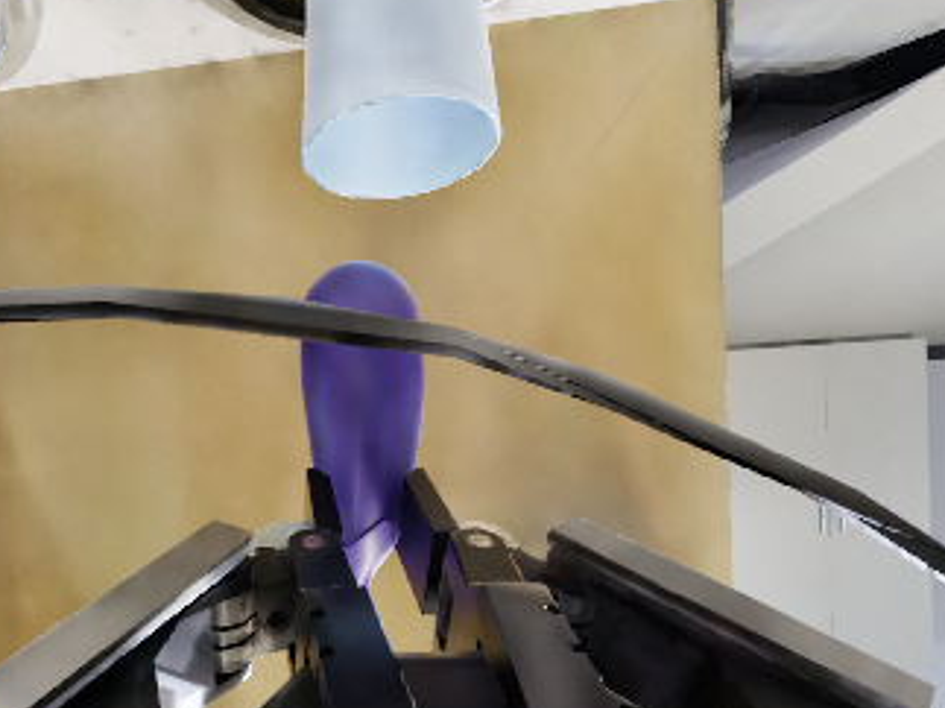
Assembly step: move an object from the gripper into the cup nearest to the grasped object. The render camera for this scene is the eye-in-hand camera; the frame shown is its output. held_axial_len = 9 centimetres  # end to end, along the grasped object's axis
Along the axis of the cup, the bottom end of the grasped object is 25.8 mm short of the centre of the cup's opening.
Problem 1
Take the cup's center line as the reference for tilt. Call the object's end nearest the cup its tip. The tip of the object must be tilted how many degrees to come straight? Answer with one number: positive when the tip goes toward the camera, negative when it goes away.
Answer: -6°
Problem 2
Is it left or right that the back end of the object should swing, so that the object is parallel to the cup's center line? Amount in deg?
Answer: 1° right
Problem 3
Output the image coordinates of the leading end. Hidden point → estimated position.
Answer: [355, 261]
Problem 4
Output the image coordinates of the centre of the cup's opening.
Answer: [399, 153]
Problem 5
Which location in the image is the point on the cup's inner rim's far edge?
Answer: [398, 196]
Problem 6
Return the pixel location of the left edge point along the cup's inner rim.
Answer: [306, 165]
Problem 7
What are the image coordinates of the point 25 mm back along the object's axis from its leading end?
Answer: [359, 363]
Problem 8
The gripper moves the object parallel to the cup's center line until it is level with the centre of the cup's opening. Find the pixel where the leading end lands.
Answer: [350, 157]
